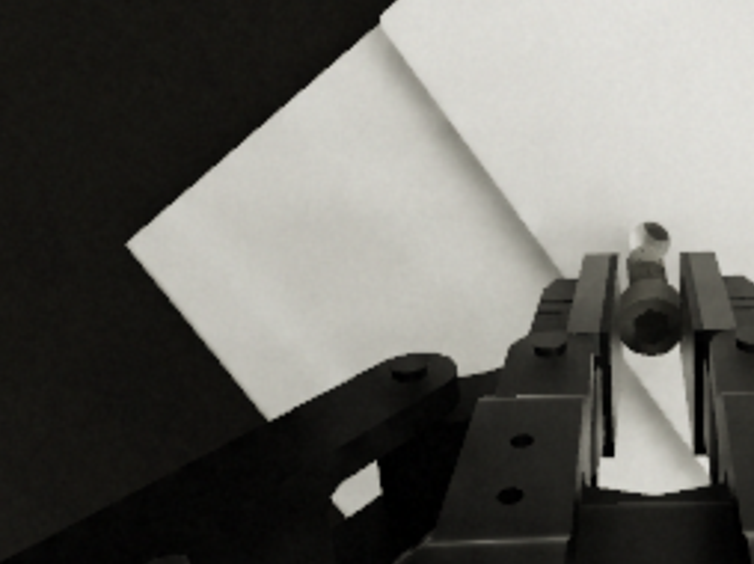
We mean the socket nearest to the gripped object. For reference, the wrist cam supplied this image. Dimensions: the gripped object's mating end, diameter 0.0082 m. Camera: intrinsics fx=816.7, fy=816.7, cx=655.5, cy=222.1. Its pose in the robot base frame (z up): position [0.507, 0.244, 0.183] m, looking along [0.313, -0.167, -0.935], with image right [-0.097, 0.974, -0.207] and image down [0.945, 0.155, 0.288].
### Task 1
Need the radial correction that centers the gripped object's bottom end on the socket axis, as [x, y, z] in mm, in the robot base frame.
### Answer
[-2.7, -0.8, 0.0]
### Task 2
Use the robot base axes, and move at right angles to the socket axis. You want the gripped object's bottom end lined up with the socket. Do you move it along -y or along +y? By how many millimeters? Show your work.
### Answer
Move right ≈ -0.5 mm, along [-0.10, 1.00, 0.00]
Move down in the image ≈ -2.7 mm, along [1.00, 0.10, 0.00]
y: -0.5 × 1.0 + -2.7 × 0.1 = -0.8 mm
So: -y, 0.8 mm
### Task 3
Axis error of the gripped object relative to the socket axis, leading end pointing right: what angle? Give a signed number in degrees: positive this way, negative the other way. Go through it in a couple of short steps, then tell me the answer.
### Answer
Leading end at [646, 261]
20 mm back along its center line: [649, 306]
If it were straight, that would be at [623, 296]
The difference has a component of 25.5 px right
At about 5.02 px/mm, that's 25.5 / 5.02 = 5.1 mm
Its rear end leans asin(5.1 / 20) = 15° that way, so its leading end points left
So: -15
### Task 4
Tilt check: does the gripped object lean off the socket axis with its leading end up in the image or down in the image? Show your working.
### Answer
Leading end at [646, 261]
20 mm back along its center line: [649, 306]
If it were straight, that would be at [623, 296]
The difference has a component of 9.6 px down in the image
At about 4.77 px/mm, that's 9.6 / 4.77 = 2.0 mm
Its rear end leans asin(2.0 / 20) = 6° that way, so its leading end points up in the image
So: Up
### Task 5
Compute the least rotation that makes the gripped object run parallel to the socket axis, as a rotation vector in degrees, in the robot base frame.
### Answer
[15, -4, 0]
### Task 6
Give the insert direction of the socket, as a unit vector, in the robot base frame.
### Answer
[0.00, 0.00, -1.00]
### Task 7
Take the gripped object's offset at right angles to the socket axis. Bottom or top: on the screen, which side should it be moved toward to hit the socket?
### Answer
top
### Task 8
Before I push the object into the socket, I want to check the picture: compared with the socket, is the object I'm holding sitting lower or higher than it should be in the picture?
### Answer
lower
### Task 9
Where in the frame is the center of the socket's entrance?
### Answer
[649, 241]
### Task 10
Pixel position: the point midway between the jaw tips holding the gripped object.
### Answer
[650, 313]
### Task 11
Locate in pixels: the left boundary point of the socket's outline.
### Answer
[629, 240]
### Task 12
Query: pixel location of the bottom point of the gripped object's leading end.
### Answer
[646, 278]
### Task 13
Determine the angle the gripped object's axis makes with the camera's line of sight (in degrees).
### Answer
26 degrees
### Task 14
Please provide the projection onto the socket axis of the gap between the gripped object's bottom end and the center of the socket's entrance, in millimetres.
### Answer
5.9 mm
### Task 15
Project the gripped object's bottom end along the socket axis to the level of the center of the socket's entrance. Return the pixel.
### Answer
[651, 253]
